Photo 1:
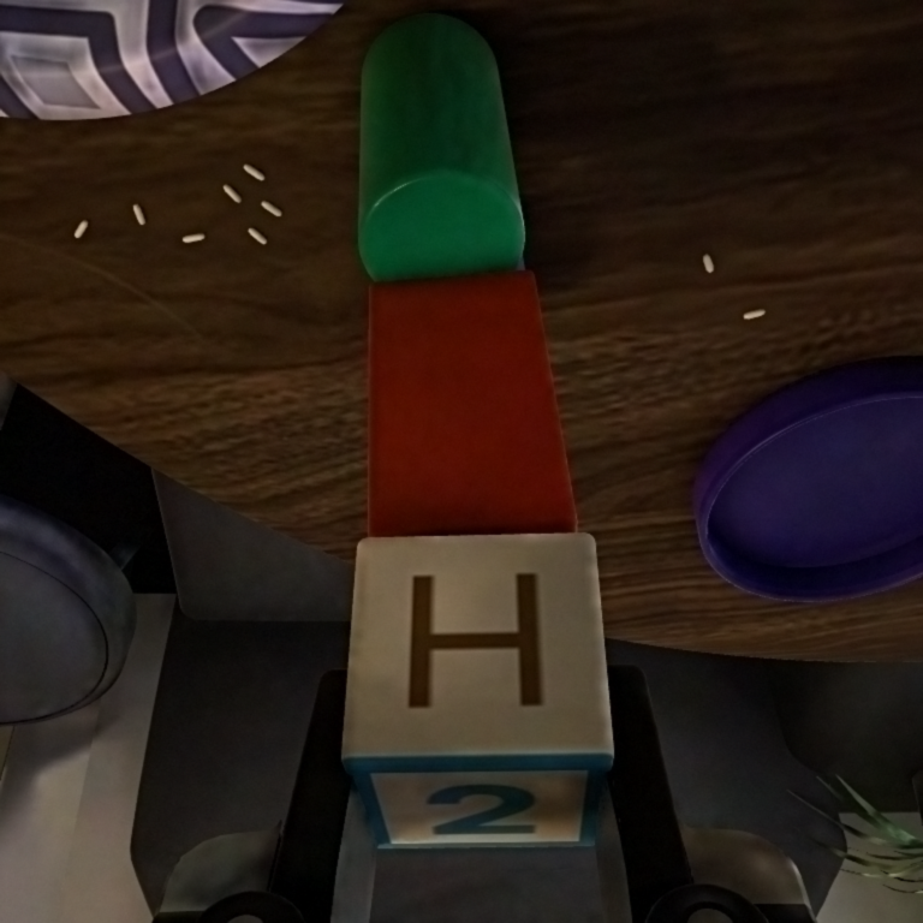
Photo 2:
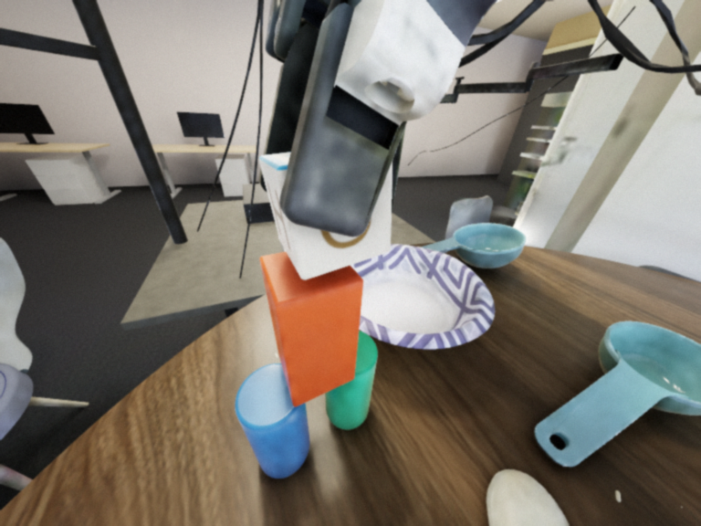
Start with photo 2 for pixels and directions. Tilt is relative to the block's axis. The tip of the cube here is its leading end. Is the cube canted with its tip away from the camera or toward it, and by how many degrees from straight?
Tip toward the camera, 2°

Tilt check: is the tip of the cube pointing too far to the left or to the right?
right

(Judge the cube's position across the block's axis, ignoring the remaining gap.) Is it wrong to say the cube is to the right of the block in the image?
No

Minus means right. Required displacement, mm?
8.3 mm

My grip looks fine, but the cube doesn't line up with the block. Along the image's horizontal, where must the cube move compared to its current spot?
To the left of it.

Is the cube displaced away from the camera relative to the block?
Yes

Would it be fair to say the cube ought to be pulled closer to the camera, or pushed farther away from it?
pulled

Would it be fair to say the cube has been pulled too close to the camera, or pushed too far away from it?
pushed
